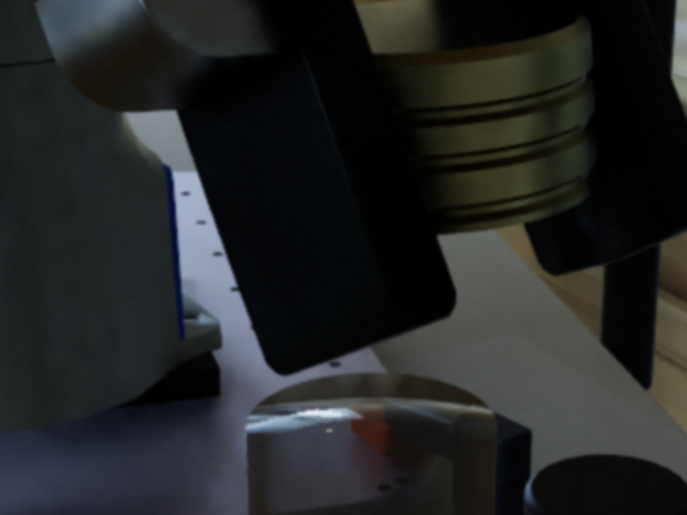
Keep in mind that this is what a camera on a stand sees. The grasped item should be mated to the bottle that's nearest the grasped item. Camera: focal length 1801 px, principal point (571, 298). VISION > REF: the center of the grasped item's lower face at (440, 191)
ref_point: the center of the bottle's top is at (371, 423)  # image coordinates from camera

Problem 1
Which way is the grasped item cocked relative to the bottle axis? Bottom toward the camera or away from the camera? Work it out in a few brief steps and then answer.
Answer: Bottom at (440, 191)
10 mm back along its center line: (432, 91)
If it were straight, that would be at (441, 92)
The difference has a component of 1.5 px away from the camera
At about 2.77 px/mm, that's 1.5 / 2.77 = 0.5 mm
Its rear end leans asin(0.5 / 10) = 3° that way, so its bottom points toward the camera
Answer: Toward
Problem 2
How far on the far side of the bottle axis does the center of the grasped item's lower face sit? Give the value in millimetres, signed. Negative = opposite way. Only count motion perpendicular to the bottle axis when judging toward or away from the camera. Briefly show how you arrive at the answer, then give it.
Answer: Bottom at (440, 191), bottle at (371, 423)
Gap along the axis ≈ 22.6 mm
Pushed straight on, it lands at (436, 400)
Its miss has a component of 22.9 px away from the camera
Scale that way ≈ 4.26 px/mm
Offset = 22.9 / 4.26 = 5.4 mm
Answer: 5.4
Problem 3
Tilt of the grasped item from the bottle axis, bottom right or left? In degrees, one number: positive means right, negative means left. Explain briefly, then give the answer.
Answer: Bottom at (440, 191)
10 mm back along its center line: (432, 91)
If it were straight, that would be at (441, 92)
The difference has a component of 9.1 px left
At about 10.46 px/mm, that's 9.1 / 10.46 = 0.9 mm
Its rear end leans asin(0.9 / 10) = 5° that way, so its bottom points right
Answer: 5
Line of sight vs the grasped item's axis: 75°
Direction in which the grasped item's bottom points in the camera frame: [0.05, 0.94, 0.33]
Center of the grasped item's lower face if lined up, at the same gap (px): (372, 208)
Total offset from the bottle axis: 8.4 mm
